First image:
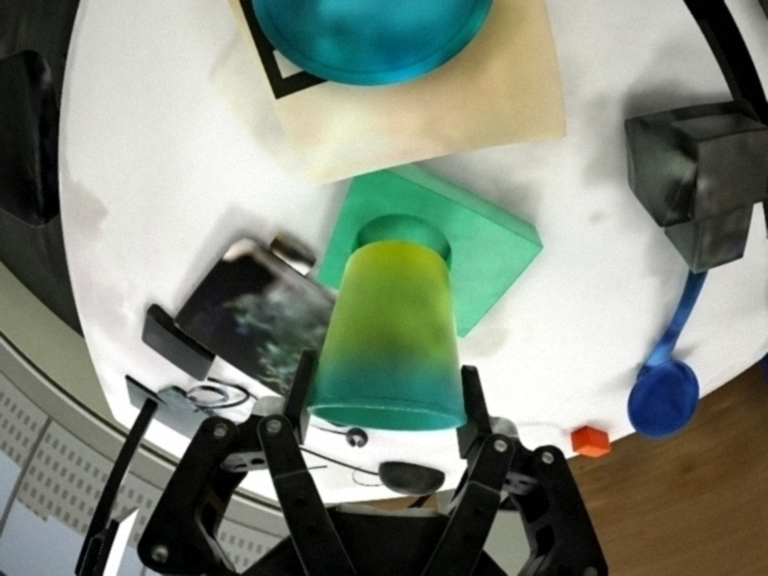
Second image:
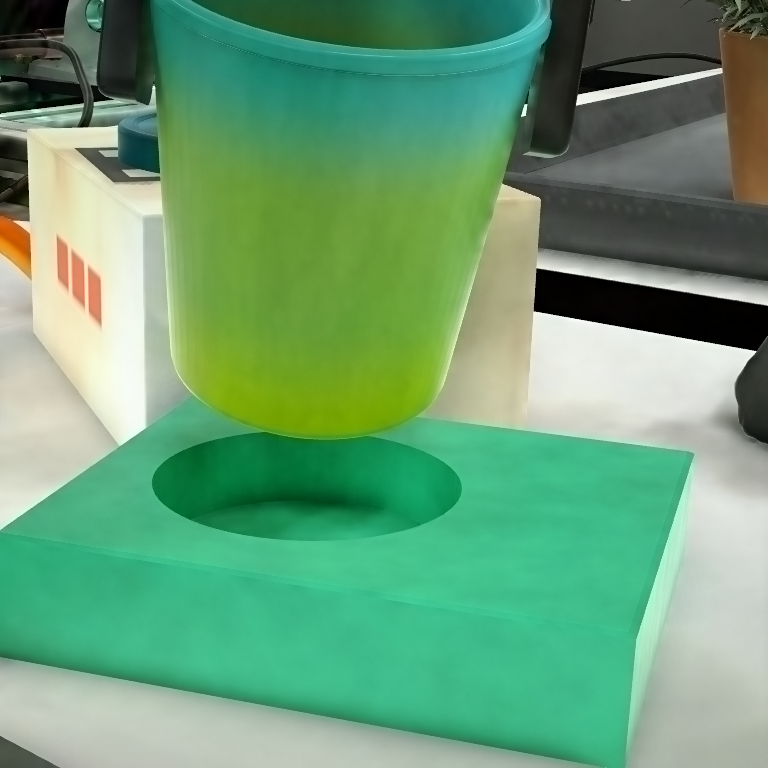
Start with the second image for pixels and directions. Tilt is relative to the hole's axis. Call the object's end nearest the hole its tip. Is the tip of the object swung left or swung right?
It's swung left.
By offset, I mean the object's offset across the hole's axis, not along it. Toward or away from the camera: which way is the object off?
Away from the camera
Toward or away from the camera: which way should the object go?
Toward the camera
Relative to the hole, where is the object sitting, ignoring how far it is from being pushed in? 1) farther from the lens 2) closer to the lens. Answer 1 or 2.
1
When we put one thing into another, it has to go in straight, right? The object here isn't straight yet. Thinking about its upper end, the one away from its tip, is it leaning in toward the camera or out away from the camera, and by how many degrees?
In toward the camera, 16 degrees.
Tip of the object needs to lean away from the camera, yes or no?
No
